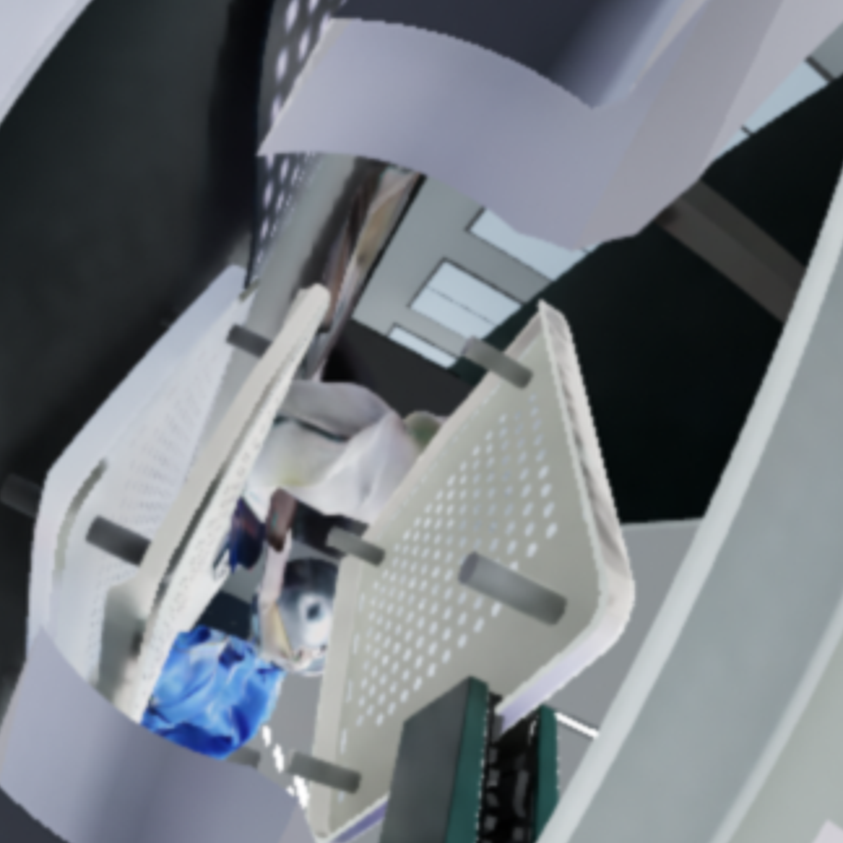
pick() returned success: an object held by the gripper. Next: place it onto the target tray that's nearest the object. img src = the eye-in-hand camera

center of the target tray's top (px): (210, 540)
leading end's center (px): (376, 546)
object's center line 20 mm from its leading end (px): (445, 577)
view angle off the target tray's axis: 87°
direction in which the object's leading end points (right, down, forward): [-0.83, -0.38, -0.41]
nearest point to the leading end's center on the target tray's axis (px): (332, 596)
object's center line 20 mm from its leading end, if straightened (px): (447, 579)
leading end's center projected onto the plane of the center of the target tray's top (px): (232, 477)
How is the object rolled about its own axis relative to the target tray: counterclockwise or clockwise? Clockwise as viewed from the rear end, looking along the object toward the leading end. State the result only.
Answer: clockwise
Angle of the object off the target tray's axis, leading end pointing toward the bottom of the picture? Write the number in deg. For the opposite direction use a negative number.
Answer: 1
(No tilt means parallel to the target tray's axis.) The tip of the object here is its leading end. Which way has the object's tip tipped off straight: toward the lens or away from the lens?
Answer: Toward the lens, by 5°.
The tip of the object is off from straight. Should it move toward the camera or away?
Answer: away
